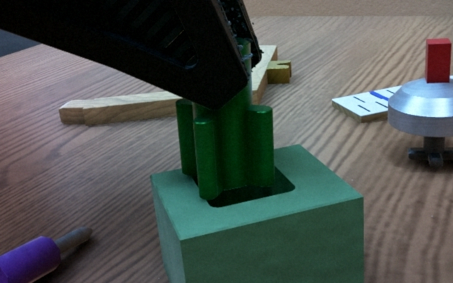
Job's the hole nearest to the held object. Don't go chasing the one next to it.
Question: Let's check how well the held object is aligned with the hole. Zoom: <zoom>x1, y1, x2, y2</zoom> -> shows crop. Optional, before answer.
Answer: <zoom>100, 70, 300, 270</zoom>
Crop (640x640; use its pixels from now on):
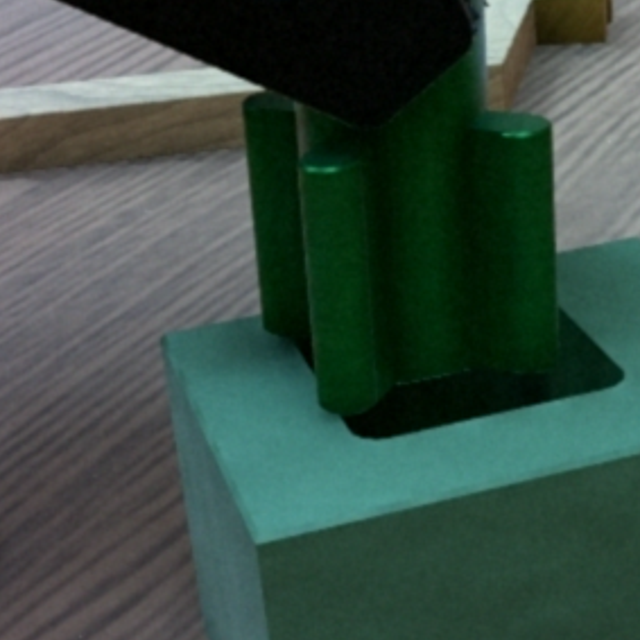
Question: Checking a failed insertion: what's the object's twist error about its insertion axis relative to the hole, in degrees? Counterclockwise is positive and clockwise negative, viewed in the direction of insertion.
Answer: 3.0°
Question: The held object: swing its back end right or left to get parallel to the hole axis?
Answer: left
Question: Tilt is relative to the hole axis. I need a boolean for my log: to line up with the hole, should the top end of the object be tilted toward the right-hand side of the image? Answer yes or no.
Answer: no
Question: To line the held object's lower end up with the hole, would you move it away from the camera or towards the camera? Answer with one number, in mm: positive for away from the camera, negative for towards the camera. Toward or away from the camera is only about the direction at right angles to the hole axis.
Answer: -2.9
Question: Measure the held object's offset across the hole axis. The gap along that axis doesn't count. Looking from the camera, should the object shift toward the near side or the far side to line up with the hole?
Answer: Near side
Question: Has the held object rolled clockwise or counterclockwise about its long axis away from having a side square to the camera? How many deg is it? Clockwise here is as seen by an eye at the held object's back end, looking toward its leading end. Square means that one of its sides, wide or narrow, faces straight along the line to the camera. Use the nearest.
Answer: 18.6 degrees counterclockwise
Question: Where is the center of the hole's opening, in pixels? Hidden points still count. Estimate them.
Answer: (452,355)
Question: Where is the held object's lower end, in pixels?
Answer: (406,343)
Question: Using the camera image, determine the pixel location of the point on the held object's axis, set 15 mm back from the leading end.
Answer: (398,211)
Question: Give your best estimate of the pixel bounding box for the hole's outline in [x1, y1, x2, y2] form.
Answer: [286, 279, 635, 445]
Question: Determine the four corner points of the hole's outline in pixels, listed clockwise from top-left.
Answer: (286,331), (532,279), (635,382), (358,445)
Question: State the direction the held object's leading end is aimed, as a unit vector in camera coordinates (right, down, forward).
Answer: [0.06, 0.92, 0.38]
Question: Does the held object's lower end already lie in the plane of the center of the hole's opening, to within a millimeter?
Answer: yes
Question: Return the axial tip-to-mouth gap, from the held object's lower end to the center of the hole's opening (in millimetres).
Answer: 0.6
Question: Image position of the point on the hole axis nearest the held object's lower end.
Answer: (452,350)
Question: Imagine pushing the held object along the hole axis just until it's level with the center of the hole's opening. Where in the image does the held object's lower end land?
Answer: (407,348)
